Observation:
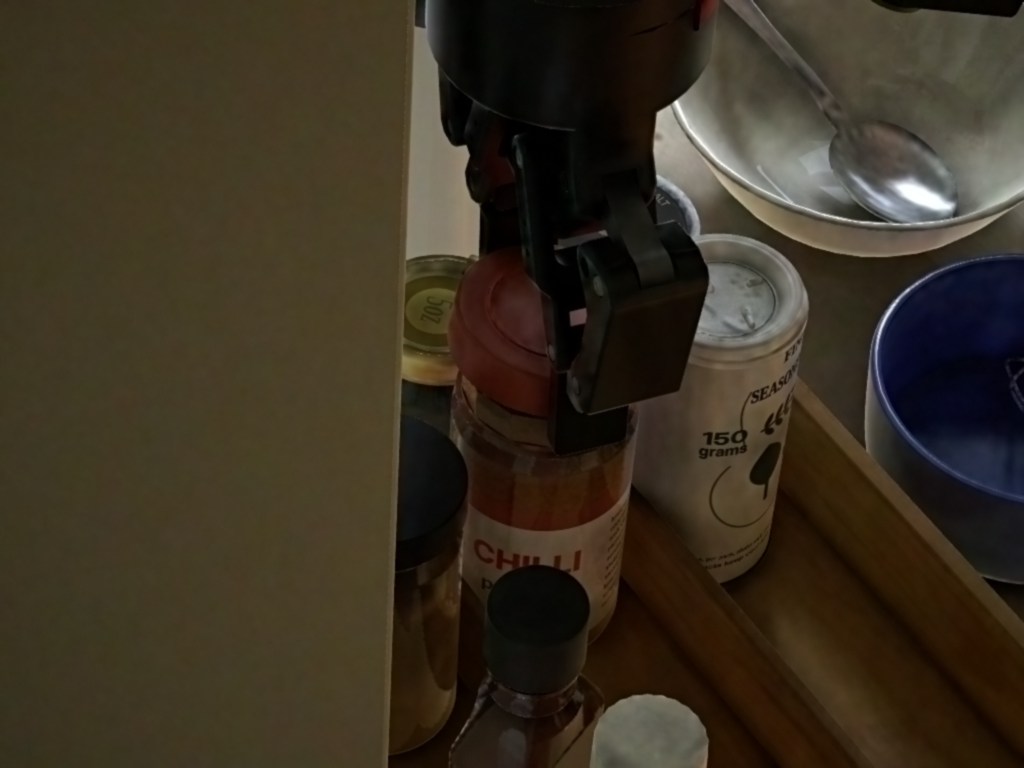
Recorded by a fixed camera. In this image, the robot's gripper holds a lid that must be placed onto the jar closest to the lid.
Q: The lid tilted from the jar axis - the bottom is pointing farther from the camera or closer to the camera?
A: closer

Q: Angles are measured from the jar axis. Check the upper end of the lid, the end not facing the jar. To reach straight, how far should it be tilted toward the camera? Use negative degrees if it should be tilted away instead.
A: 3°

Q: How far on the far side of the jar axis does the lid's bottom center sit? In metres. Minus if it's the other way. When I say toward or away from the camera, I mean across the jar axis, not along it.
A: -0.001

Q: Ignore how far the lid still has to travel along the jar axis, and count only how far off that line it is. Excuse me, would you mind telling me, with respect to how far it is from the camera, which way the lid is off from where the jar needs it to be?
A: Too near the camera

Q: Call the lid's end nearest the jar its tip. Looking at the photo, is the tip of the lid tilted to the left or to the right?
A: To the left.

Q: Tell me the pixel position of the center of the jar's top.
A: [549, 356]

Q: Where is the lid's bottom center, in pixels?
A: [543, 346]

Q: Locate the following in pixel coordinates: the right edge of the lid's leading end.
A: [639, 363]

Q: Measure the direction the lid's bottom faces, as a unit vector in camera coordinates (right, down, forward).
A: [-0.18, 0.69, 0.70]

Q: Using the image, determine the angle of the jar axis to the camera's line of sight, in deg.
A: 42

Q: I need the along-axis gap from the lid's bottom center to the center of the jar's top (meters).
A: 0.005

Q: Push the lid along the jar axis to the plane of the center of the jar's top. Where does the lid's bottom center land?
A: [542, 358]

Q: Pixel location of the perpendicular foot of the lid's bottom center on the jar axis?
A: [550, 344]
